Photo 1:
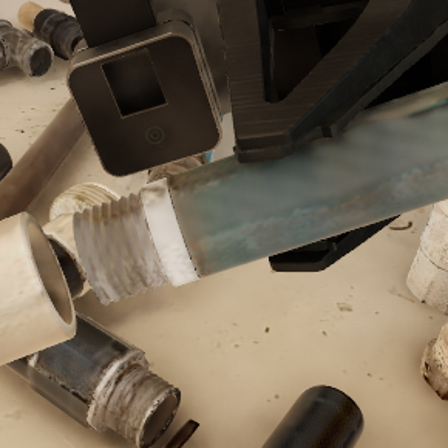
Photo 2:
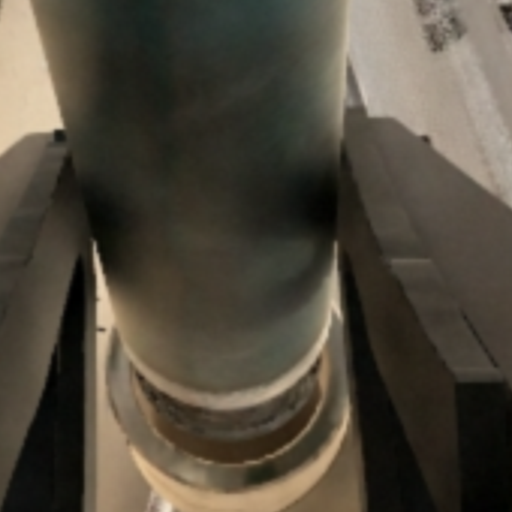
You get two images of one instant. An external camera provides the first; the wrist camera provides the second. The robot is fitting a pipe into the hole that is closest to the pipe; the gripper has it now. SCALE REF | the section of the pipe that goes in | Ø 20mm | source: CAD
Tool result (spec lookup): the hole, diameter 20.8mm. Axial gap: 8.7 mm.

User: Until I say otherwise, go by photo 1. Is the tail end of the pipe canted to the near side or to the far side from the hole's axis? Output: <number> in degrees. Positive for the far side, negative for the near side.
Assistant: -5

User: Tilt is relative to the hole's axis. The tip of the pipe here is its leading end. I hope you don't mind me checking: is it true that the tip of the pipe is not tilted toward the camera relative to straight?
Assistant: Yes

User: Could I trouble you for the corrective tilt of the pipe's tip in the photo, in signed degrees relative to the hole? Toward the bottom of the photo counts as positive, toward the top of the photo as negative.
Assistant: +3°

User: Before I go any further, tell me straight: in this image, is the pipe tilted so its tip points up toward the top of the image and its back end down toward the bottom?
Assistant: Yes
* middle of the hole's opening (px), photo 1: (51, 273)
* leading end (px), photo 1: (90, 258)
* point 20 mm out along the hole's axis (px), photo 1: (142, 238)
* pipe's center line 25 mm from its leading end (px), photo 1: (208, 219)
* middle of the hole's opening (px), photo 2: (229, 365)
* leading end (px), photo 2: (227, 348)
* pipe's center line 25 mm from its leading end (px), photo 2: (218, 267)
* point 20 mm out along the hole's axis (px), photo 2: (223, 325)
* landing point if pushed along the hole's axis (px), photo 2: (229, 364)
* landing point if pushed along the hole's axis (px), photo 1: (51, 274)

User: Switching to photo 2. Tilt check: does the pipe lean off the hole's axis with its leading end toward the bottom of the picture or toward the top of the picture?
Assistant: down
